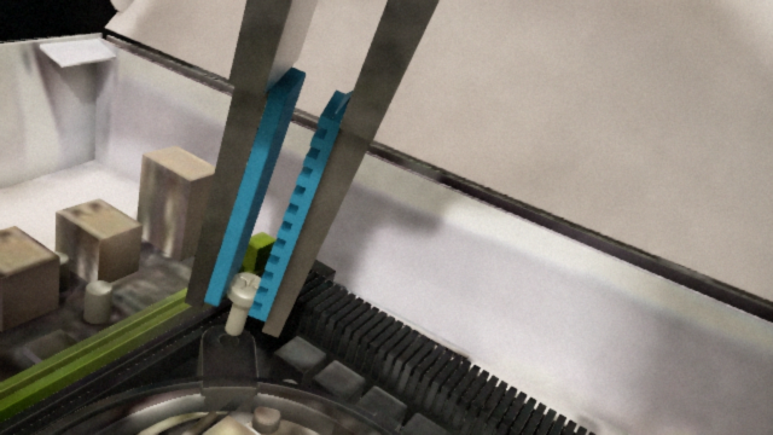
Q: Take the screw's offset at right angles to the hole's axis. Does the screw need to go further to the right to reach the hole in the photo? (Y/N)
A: N
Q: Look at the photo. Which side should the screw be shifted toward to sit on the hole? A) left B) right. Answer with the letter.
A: A
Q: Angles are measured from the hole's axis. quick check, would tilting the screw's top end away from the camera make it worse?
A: no
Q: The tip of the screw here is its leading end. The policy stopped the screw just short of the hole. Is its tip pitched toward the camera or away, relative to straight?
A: Its tip is pitched away from the camera.
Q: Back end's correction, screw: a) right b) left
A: b
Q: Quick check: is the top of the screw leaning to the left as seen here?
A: No.
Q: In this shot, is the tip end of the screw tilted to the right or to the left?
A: It's tilted to the left.
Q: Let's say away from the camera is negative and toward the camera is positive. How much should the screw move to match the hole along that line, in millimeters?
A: +1.8 mm
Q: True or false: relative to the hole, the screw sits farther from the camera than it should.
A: True
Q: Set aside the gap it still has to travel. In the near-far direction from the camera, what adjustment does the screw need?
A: Move it nearer the camera.
